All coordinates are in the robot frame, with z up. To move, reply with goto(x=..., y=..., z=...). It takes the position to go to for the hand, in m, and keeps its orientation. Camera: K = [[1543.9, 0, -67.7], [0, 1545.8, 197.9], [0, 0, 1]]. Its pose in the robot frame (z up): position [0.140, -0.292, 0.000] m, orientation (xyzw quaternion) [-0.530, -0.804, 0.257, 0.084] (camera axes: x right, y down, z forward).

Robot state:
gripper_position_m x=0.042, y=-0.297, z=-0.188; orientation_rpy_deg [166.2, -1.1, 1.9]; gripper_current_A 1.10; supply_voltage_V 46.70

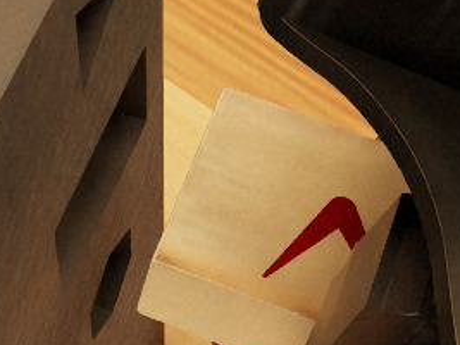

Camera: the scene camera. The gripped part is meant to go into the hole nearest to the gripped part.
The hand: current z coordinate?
-0.188
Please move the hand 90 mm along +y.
goto(x=0.042, y=-0.207, z=-0.188)
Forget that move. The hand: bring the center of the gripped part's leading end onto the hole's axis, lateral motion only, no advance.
goto(x=0.042, y=-0.297, z=-0.188)
